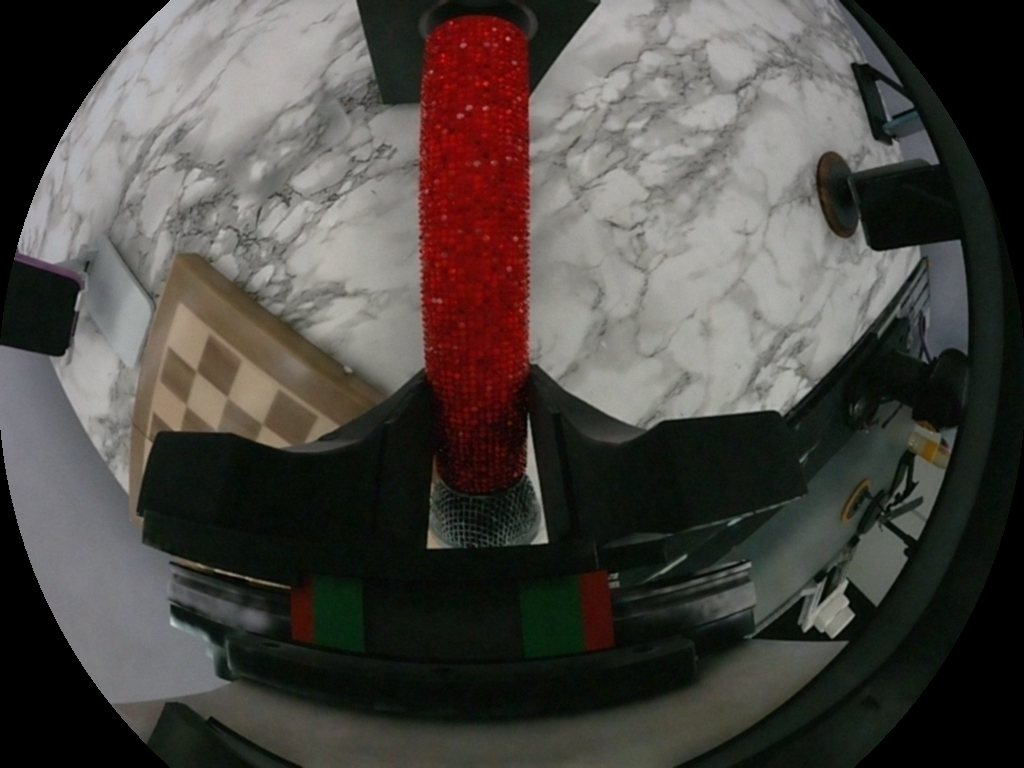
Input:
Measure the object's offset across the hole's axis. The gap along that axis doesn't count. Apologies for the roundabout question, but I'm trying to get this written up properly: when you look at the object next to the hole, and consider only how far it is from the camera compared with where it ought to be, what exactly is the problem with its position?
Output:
It's too close to the camera
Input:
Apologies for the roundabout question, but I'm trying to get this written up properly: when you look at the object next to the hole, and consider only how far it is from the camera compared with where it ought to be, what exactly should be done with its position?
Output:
Move it farther from the camera
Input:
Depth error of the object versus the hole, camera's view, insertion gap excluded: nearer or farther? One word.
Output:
nearer
